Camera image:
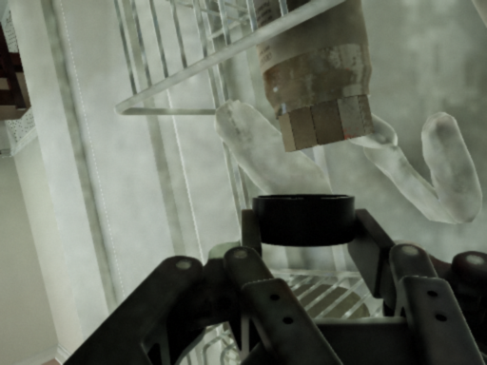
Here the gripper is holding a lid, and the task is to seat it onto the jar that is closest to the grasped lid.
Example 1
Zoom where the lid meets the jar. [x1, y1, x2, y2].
[190, 60, 480, 350]
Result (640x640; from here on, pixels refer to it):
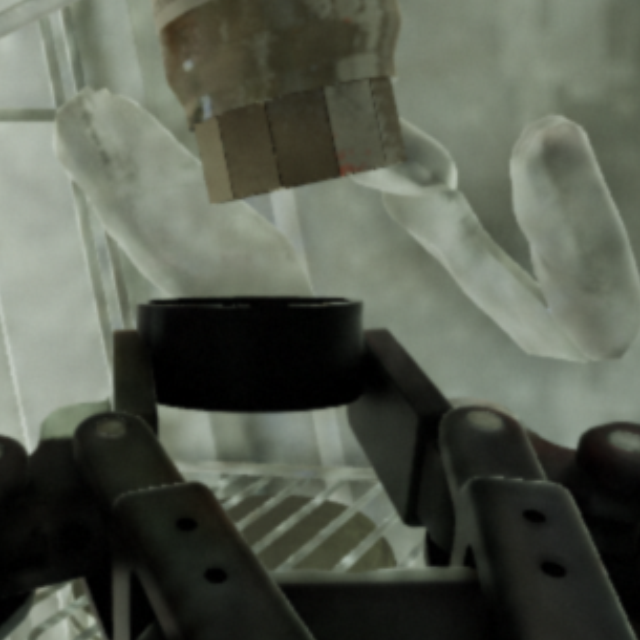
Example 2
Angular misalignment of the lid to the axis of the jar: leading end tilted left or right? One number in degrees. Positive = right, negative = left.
+10
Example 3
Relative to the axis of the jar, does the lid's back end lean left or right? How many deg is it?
Left, 10°
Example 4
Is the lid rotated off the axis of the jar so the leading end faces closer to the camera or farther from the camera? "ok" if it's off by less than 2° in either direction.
Farther
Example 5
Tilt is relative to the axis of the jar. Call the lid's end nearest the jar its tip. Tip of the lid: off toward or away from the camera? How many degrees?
Away, 5°
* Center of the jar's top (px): (305, 184)
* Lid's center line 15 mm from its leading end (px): (248, 375)
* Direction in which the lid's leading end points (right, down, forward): [-0.02, -1.00, -0.01]
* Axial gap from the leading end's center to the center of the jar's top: 0.020 m
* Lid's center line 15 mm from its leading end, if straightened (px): (262, 373)
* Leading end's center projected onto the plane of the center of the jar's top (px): (226, 201)
